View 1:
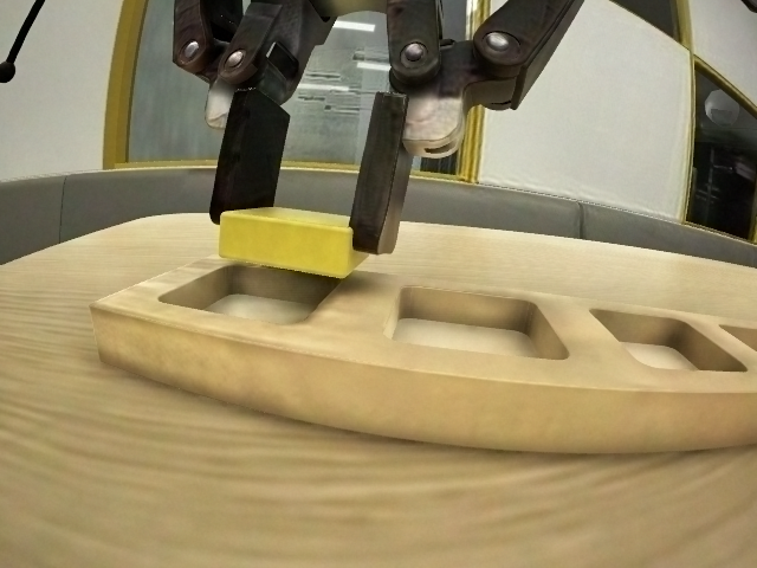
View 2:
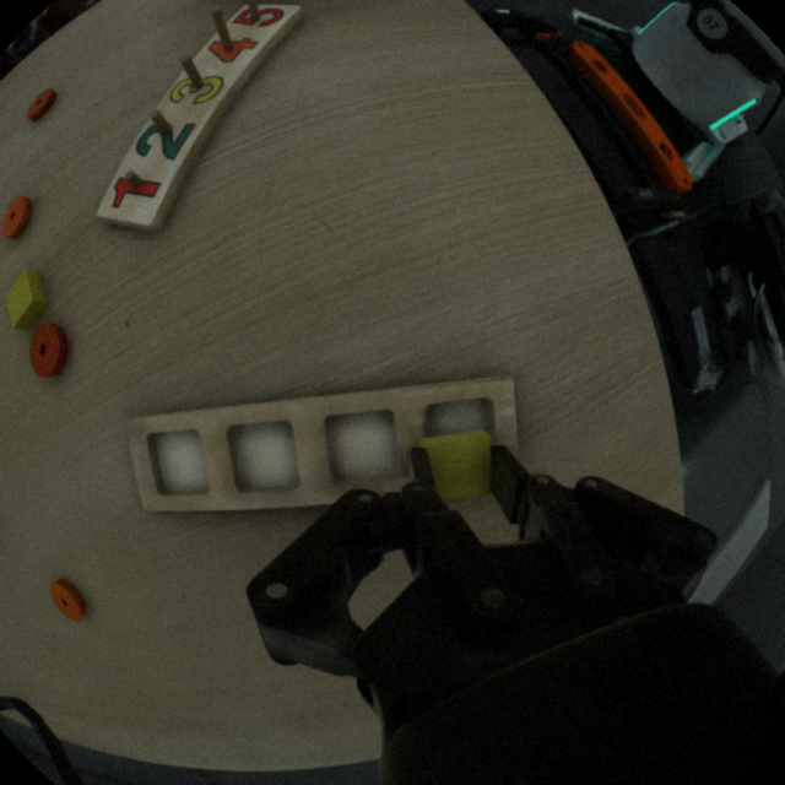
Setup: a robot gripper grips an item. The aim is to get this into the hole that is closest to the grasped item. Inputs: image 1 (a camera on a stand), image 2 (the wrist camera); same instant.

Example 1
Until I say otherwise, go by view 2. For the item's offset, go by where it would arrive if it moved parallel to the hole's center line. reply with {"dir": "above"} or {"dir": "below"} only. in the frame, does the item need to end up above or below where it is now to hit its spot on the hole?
{"dir": "above"}
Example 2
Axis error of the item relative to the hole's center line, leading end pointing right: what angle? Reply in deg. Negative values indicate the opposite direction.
3
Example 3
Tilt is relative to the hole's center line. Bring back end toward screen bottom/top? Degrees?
Toward screen top, 3°
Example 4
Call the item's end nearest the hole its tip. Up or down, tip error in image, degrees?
Up 3°
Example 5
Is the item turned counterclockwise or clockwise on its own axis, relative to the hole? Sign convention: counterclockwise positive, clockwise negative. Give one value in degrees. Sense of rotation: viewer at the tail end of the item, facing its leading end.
1
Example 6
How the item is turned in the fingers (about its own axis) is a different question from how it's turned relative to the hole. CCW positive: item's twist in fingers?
+6°
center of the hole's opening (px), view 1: (255, 287)
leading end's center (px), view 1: (299, 257)
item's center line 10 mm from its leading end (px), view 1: (303, 218)
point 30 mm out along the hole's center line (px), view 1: (258, 158)
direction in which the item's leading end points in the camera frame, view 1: [-0.14, 0.96, 0.25]
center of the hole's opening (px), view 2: (463, 435)
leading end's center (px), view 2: (454, 463)
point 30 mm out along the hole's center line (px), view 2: (482, 447)
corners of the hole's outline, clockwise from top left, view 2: (425, 404), (493, 396), (497, 464), (431, 475)
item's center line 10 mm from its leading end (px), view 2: (459, 469)
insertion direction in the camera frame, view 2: [-0.08, -0.06, 0.99]
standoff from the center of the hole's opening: 5.5 mm
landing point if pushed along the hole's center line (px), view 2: (452, 460)
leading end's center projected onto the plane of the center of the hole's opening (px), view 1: (299, 278)
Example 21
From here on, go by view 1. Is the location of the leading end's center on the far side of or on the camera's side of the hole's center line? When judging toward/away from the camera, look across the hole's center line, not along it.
far side
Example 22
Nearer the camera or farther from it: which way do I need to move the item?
Nearer the camera.
